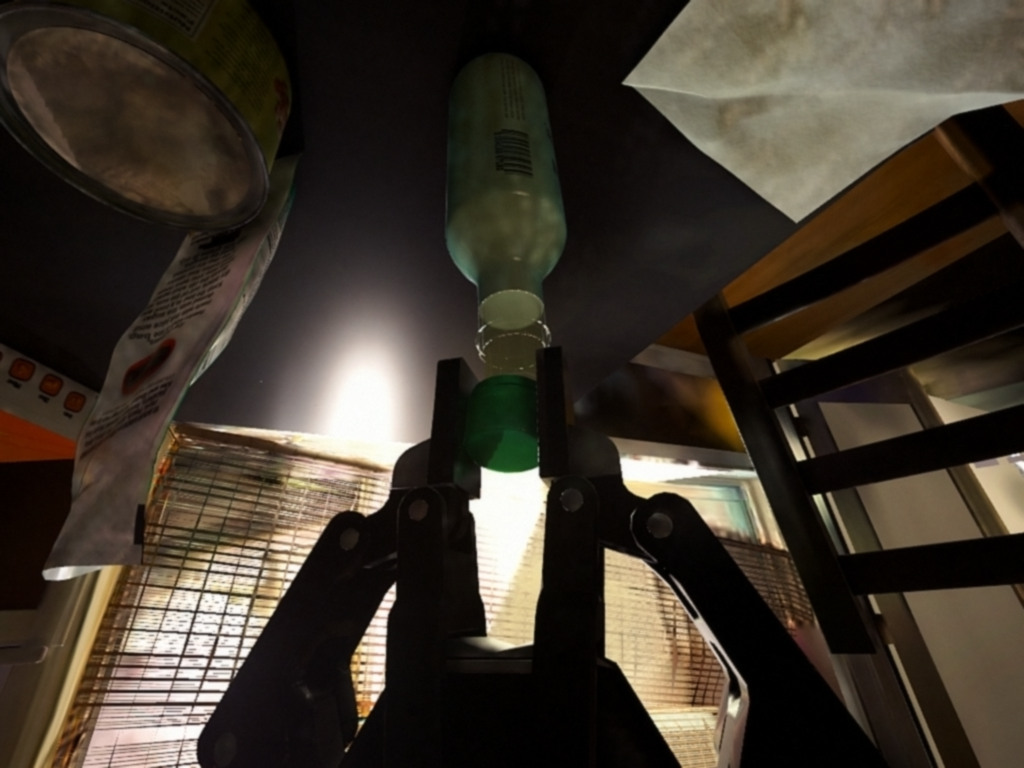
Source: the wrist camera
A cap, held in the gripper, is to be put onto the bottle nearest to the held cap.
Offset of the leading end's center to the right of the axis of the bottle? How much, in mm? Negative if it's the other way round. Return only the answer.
-2

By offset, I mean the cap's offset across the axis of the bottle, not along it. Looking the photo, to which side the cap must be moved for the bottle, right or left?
Right

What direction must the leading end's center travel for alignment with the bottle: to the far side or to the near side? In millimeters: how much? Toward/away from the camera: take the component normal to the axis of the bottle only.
far side, 5 mm

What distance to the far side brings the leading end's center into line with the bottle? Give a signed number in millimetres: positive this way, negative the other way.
5

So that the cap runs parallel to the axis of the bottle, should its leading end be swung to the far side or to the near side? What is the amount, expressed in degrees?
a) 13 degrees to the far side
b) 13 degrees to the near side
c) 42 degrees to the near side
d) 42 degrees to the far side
b

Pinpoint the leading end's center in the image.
(510, 401)

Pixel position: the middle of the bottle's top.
(516, 386)

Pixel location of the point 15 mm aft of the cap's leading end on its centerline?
(507, 442)

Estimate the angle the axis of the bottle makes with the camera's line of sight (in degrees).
62 degrees

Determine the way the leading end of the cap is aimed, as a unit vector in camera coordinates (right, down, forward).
[0.05, -0.75, 0.65]

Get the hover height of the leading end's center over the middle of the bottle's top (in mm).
8 mm

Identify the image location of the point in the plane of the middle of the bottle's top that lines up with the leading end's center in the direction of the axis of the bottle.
(509, 379)

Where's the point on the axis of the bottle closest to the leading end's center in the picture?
(517, 408)

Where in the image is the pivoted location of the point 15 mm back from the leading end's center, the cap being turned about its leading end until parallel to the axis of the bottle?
(513, 447)

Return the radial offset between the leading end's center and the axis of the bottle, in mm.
6 mm
